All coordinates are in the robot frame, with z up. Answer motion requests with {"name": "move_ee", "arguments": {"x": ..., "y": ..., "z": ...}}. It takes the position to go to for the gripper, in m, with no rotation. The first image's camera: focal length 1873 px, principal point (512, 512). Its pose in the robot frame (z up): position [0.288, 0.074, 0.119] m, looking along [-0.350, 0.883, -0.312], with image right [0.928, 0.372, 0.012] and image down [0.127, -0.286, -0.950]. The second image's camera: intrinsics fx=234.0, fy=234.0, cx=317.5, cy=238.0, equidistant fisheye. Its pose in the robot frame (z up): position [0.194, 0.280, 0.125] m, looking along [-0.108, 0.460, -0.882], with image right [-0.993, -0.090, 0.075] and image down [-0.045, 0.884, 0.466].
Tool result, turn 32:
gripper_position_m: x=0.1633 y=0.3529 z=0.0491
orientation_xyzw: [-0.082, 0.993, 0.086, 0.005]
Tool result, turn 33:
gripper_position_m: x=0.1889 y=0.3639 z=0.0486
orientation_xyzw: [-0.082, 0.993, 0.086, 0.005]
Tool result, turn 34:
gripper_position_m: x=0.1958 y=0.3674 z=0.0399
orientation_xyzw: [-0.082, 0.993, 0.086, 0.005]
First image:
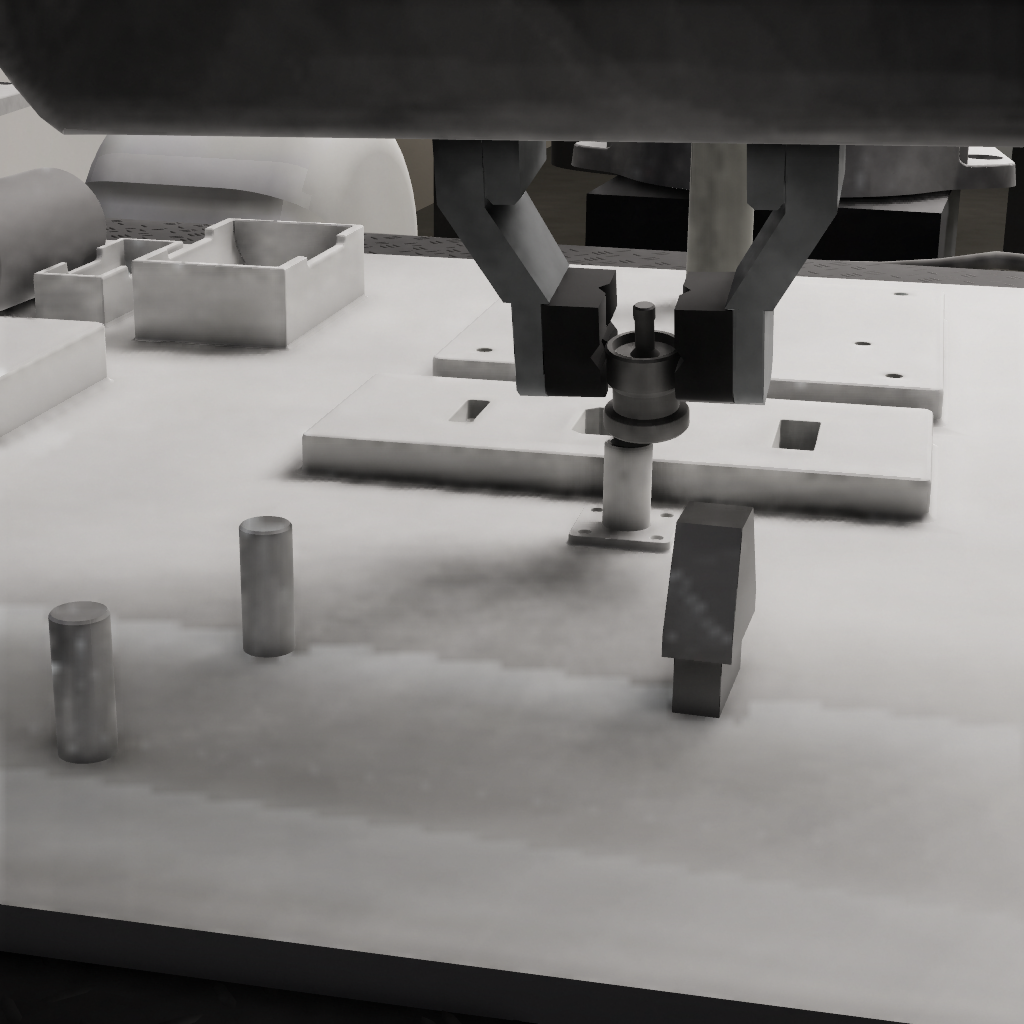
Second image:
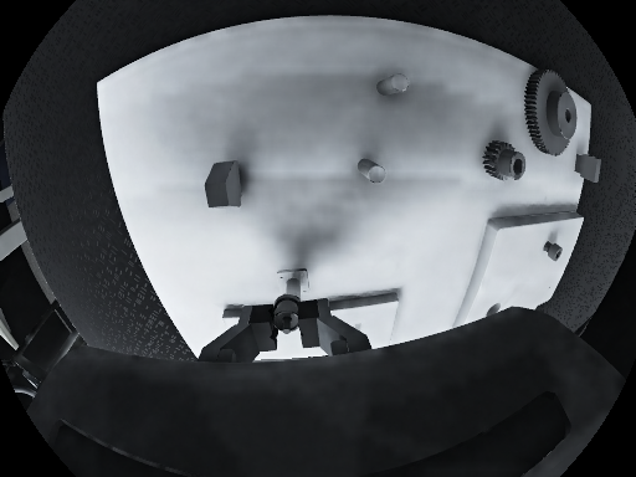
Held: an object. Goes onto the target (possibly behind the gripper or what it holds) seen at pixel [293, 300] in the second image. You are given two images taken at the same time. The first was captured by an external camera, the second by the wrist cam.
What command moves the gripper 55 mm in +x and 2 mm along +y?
{"name": "move_ee", "arguments": {"x": 0.2508, "y": 0.3694, "z": 0.0399}}
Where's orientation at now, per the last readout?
[-0.082, 0.993, 0.086, 0.005]
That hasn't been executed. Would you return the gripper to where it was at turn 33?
{"name": "move_ee", "arguments": {"x": 0.1889, "y": 0.3639, "z": 0.0486}}
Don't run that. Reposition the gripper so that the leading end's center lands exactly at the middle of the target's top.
{"name": "move_ee", "arguments": {"x": 0.1931, "y": 0.3664, "z": 0.0370}}
